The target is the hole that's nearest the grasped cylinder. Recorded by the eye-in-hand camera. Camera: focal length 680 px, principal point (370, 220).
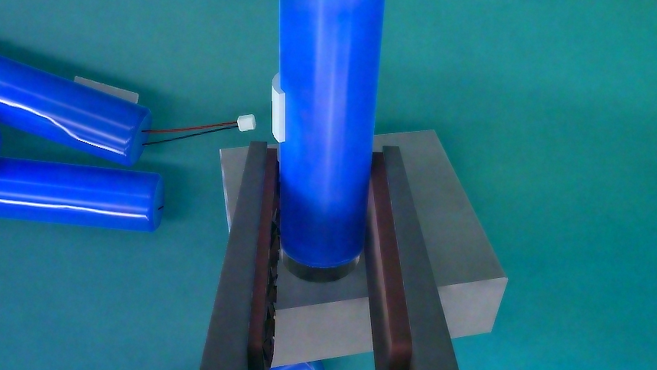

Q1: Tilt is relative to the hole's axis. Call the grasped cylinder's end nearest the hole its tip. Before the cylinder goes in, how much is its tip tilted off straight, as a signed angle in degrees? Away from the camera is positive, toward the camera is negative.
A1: -10°
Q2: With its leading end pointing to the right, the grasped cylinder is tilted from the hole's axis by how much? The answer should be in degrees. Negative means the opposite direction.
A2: -1
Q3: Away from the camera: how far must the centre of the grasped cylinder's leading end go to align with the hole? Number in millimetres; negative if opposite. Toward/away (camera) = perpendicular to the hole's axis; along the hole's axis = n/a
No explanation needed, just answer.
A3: 10
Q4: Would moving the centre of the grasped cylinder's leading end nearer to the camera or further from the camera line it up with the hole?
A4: further
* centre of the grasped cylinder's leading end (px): (322, 244)
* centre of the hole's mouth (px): (320, 252)
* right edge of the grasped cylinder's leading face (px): (364, 246)
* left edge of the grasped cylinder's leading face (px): (279, 243)
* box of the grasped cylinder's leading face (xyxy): [279, 220, 364, 271]
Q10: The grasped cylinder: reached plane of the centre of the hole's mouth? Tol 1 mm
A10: no
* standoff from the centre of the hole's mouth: 13 mm
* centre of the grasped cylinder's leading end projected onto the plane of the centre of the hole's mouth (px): (321, 283)
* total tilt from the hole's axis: 10°
